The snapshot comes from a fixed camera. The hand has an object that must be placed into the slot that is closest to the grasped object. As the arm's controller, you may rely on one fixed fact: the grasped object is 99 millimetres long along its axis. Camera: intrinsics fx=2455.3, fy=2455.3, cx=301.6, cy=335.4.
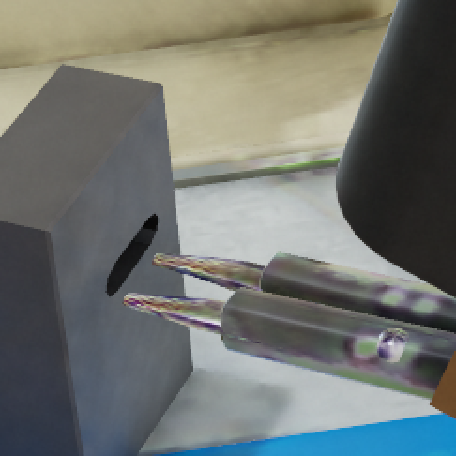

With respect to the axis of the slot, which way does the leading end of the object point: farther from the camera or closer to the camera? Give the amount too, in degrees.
0°
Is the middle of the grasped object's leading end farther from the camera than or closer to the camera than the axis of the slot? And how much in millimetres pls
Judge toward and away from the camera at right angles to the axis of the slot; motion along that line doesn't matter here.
12 mm closer
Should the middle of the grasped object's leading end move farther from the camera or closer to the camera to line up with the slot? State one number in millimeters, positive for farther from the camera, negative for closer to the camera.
12
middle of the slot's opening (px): (132, 254)
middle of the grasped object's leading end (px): (139, 278)
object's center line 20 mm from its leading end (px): (265, 307)
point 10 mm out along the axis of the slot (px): (192, 268)
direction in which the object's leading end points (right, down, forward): [-0.92, -0.22, 0.32]
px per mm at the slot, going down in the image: 6.6
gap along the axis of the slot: 7 mm
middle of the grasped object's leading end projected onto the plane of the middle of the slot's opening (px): (97, 268)
